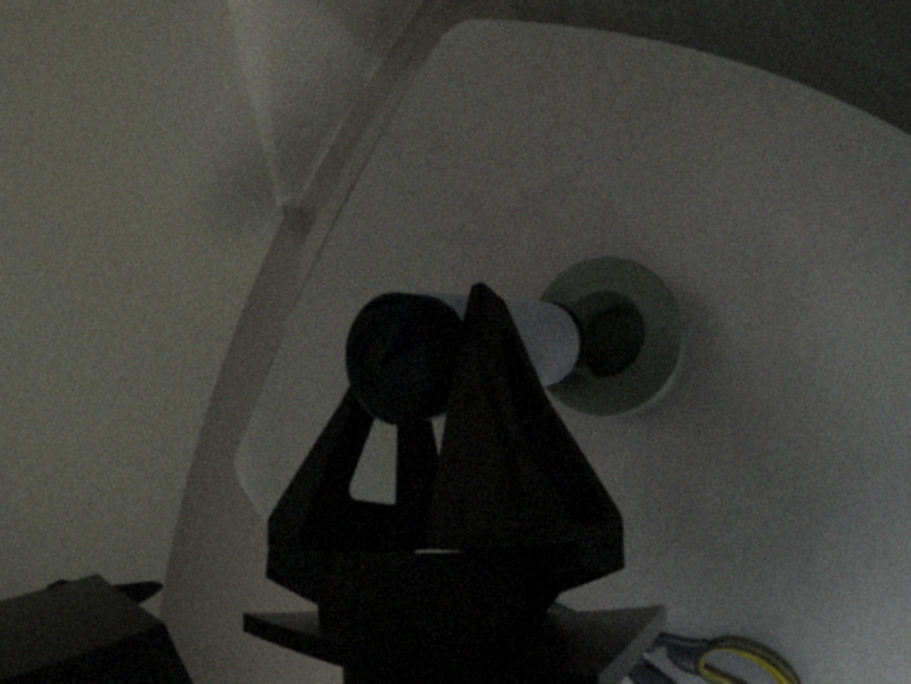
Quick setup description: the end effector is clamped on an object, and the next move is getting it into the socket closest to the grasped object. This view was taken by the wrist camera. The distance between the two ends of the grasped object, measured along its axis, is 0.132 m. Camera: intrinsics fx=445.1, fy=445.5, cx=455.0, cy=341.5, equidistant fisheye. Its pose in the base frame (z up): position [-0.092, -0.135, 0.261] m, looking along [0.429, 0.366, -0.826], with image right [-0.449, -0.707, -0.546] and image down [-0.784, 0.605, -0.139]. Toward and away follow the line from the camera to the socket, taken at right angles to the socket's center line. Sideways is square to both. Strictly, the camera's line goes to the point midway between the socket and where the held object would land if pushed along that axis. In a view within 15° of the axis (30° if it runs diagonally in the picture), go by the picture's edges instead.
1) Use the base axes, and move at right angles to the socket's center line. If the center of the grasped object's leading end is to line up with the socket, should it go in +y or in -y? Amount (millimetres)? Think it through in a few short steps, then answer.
Move down in the image ≈ -16.6 mm, along [-0.47, 0.88, 0.00]
Move away from the camera ≈ -23.9 mm, along [0.88, 0.47, 0.00]
y: -16.6 × 0.88 + -23.9 × 0.47 = -25.8 mm
Final answer: -y, 25.8 mm

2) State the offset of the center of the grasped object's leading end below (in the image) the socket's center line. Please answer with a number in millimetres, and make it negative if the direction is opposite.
16.6

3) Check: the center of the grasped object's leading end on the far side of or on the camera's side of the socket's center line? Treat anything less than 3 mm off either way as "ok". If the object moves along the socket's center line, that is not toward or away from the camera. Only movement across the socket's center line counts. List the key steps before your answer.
Leading end at [546, 343], socket at [602, 334]
Gap along the axis ≈ 4.5 mm
Pushed straight in, it lands at [549, 344]
Its miss has a component of 43.0 px away from the camera
Scale that way ≈ 1.8 px/mm
Offset = 43.0 / 1.8 = 23.9 mm
Final answer: Far side

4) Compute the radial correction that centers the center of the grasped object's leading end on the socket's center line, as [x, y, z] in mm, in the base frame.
[-13.2, -25.9, 0.0]

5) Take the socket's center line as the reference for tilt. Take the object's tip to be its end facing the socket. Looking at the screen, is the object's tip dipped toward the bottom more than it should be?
No

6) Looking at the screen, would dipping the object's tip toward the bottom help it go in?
Yes

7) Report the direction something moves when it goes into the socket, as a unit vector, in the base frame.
[0.00, 0.00, -1.00]

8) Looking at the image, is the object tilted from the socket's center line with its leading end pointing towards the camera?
No

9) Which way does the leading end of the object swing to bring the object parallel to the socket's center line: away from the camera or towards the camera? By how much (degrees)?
Towards, 6°
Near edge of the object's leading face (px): [583, 360]
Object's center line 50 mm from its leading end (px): [505, 348]
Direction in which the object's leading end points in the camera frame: [0.53, -0.04, 0.85]
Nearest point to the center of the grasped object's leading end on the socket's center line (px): [599, 332]
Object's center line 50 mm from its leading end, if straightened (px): [503, 327]
